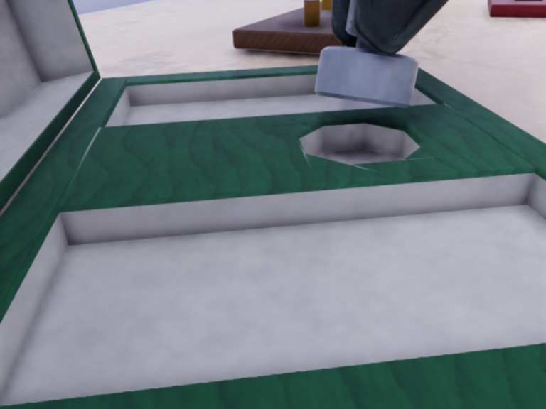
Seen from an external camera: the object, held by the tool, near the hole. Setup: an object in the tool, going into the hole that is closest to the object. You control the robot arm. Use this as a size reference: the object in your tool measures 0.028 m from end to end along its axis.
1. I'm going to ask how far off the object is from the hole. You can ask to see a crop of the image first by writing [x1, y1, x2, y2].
[230, 20, 490, 280]
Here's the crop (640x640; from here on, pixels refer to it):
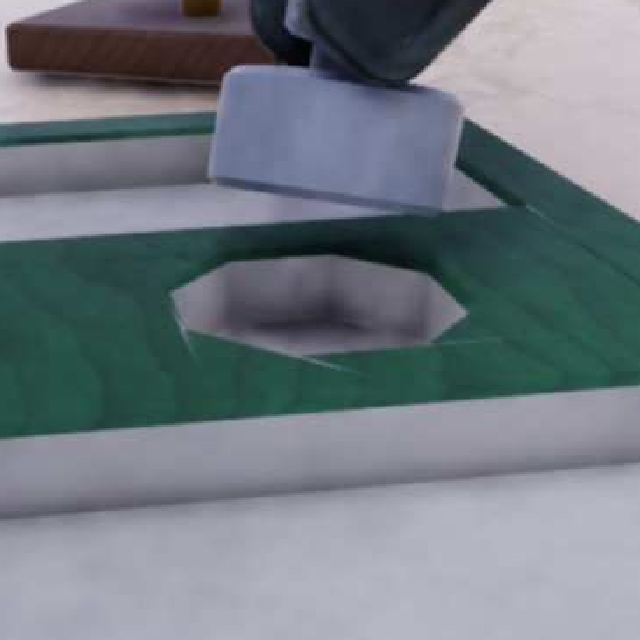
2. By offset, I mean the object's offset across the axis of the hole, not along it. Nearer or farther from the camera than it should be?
farther
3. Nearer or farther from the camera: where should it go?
nearer
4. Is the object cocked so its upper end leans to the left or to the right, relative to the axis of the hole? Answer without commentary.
Right
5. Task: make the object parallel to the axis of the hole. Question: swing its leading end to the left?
No
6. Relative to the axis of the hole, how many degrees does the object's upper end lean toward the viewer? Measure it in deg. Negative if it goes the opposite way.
-17
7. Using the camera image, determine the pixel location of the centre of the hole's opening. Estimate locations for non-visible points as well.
(315, 293)
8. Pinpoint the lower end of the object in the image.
(323, 201)
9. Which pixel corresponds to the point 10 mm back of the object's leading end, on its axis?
(340, 108)
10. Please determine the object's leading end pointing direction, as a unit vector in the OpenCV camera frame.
[-0.14, 0.96, 0.22]
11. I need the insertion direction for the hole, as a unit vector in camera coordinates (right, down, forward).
[0.03, 0.88, 0.47]
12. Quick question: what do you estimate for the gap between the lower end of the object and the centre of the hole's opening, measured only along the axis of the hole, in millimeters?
6.7
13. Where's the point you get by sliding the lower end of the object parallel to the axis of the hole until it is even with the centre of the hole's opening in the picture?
(320, 259)
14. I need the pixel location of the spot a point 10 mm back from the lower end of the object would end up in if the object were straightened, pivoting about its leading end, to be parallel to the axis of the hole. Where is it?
(327, 109)
